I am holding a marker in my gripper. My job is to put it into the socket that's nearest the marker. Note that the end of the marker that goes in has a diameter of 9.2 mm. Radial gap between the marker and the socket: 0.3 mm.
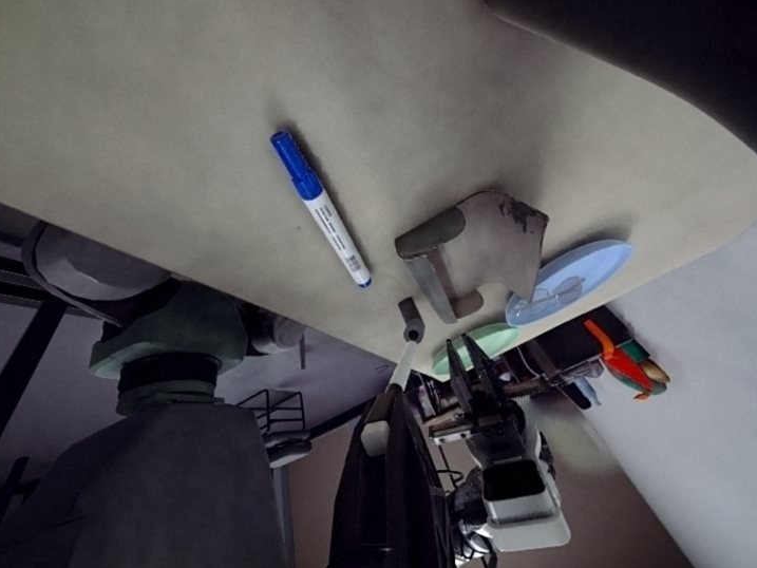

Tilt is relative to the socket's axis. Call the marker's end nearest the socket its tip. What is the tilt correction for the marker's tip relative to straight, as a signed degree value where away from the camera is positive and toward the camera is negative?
+4.9°
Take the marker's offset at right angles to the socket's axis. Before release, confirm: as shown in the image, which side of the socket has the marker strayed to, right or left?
Right
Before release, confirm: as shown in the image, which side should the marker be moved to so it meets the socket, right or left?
Left
